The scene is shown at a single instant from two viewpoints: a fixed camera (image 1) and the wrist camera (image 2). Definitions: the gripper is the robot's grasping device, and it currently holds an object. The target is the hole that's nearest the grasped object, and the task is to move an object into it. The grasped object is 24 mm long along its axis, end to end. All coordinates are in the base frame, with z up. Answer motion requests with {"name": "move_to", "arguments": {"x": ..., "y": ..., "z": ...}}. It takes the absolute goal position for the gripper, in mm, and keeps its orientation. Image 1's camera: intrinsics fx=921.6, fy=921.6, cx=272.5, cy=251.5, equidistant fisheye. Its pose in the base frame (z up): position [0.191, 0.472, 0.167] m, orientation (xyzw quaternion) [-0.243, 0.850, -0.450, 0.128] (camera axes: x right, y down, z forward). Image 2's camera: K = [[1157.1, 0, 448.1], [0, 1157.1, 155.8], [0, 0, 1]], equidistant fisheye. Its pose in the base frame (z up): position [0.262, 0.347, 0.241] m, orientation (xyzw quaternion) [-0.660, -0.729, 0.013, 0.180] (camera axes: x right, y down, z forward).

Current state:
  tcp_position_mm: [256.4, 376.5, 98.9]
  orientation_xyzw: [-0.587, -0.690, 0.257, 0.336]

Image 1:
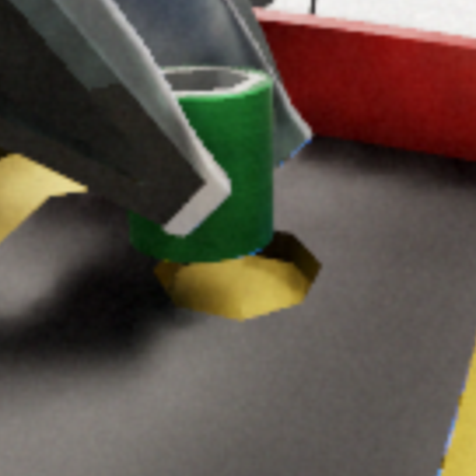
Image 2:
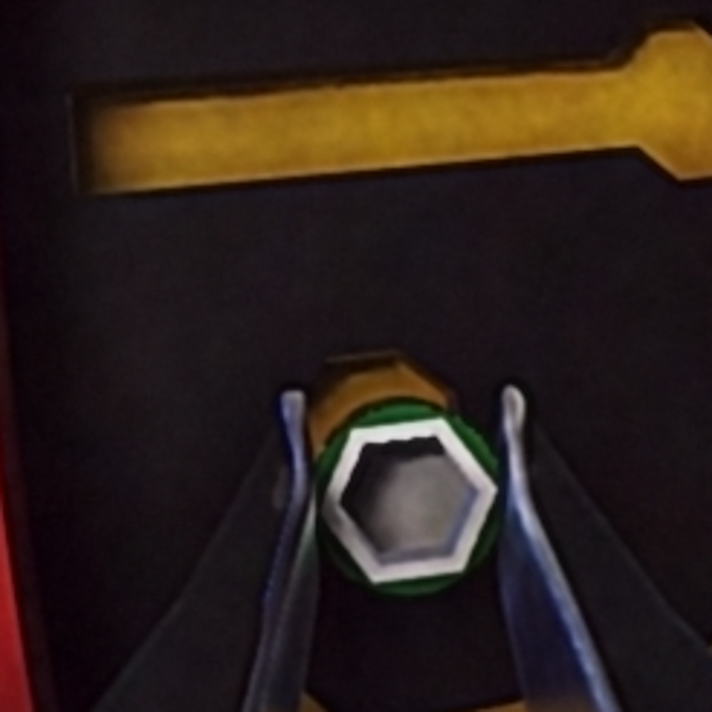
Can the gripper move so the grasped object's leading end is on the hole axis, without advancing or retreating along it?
{"name": "move_to", "arguments": {"x": 251.5, "y": 374.0, "z": 98.9}}
